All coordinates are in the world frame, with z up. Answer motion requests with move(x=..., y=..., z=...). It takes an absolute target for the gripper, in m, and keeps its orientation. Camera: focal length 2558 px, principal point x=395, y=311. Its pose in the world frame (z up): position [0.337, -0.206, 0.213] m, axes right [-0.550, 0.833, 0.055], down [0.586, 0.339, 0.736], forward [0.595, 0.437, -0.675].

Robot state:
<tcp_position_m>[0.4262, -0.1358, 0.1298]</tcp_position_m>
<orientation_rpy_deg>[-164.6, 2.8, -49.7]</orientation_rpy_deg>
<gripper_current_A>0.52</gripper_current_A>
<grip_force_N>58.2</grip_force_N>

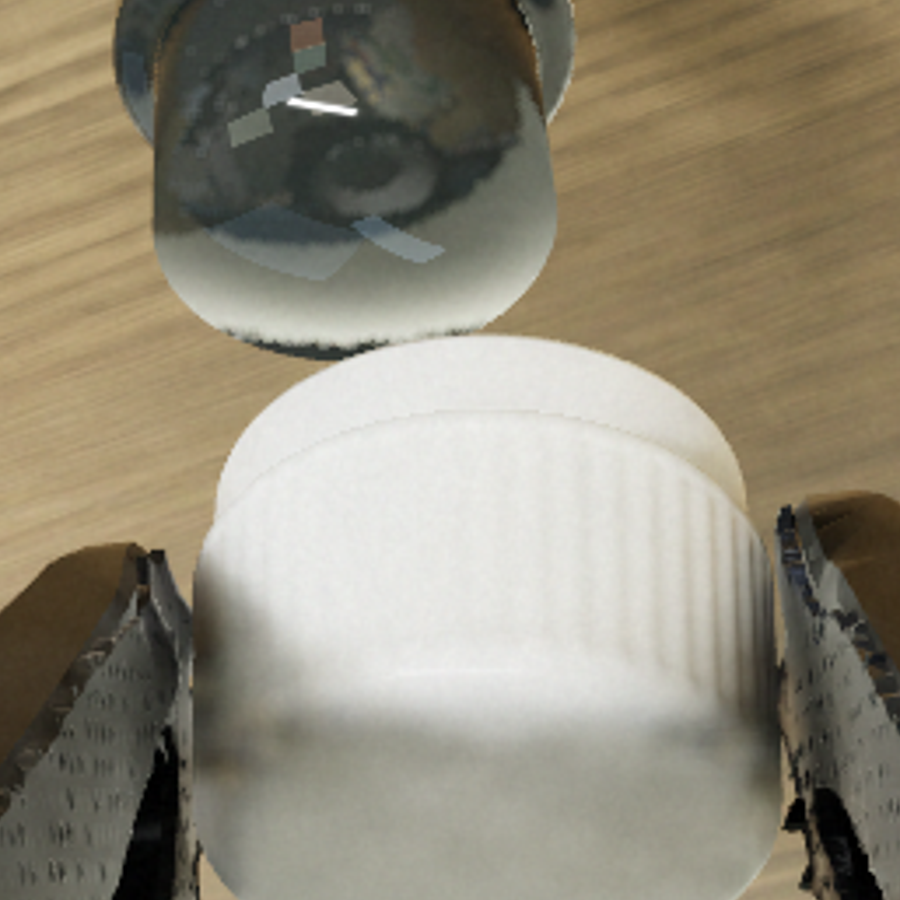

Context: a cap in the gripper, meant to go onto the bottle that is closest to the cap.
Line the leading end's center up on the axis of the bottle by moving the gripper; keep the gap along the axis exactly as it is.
move(x=0.4275, y=-0.1420, z=0.1298)
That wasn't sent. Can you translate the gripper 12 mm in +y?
move(x=0.4262, y=-0.1238, z=0.1298)
